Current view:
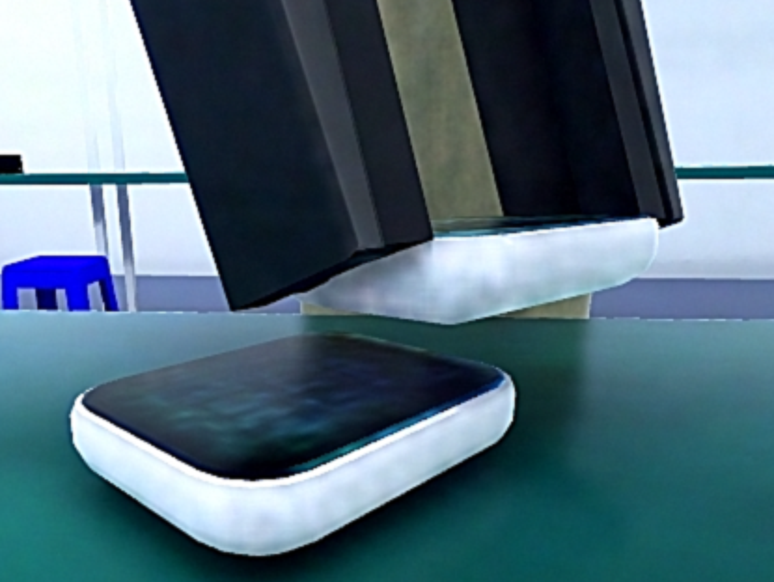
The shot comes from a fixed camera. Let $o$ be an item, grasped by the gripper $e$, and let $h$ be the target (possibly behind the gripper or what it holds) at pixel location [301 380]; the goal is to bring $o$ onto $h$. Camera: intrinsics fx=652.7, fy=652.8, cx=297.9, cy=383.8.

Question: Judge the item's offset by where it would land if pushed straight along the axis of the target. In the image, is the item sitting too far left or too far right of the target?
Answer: Right

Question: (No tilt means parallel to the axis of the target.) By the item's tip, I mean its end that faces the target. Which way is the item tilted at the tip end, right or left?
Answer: Right

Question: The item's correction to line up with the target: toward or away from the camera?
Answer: Toward

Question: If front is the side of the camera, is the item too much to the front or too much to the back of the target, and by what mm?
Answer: Too much to the back, 19.9 mm.

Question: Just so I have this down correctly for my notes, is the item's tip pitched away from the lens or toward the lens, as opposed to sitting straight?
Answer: Toward
